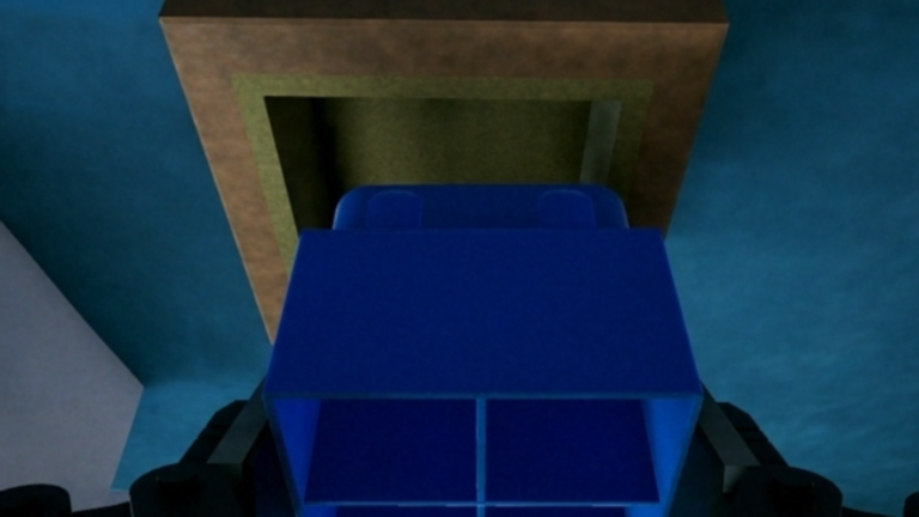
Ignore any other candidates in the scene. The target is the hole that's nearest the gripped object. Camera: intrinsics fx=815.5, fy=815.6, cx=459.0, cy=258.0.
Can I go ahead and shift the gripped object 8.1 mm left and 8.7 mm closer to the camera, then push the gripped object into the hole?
Not yet. Tilt the gripped object's rear end 9° farther from the camera, pivoting on its leading end. Then make that move, and push it straight in.
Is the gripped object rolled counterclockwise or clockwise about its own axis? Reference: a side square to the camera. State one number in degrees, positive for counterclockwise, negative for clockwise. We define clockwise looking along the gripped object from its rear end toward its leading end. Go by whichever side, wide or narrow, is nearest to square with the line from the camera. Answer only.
0
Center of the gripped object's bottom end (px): [479, 289]
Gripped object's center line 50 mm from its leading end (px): [481, 491]
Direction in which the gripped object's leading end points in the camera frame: [0.01, -0.67, 0.74]
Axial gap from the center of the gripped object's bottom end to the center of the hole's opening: 13.0 mm
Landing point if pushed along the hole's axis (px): [480, 243]
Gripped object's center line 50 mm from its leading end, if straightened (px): [475, 512]
